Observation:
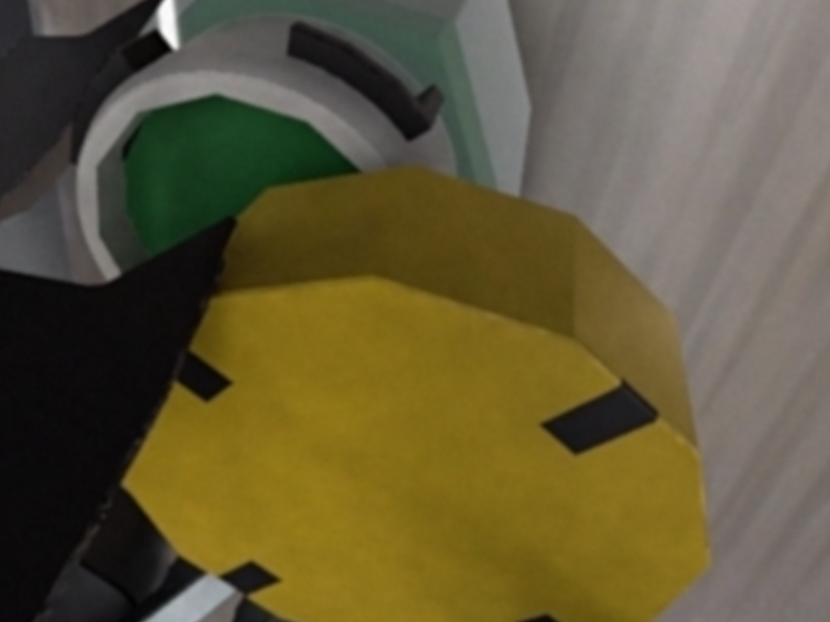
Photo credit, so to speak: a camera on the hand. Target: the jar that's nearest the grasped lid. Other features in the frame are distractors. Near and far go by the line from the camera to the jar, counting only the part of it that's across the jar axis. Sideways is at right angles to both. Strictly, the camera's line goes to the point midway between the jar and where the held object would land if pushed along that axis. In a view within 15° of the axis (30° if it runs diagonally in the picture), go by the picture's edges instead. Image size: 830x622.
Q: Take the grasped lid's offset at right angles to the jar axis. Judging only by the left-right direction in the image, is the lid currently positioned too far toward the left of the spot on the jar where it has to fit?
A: No
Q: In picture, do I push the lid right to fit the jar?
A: No
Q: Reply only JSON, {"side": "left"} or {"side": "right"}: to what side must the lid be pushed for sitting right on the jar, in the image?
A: {"side": "left"}
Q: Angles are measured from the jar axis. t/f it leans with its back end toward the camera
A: false
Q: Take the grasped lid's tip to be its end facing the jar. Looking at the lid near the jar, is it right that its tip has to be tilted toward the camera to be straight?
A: No
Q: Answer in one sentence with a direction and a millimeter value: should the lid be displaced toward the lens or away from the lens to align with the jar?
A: It should be displaced 6.3 mm toward the lens.
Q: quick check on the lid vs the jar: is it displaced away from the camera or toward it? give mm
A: away from the camera, 6.3 mm
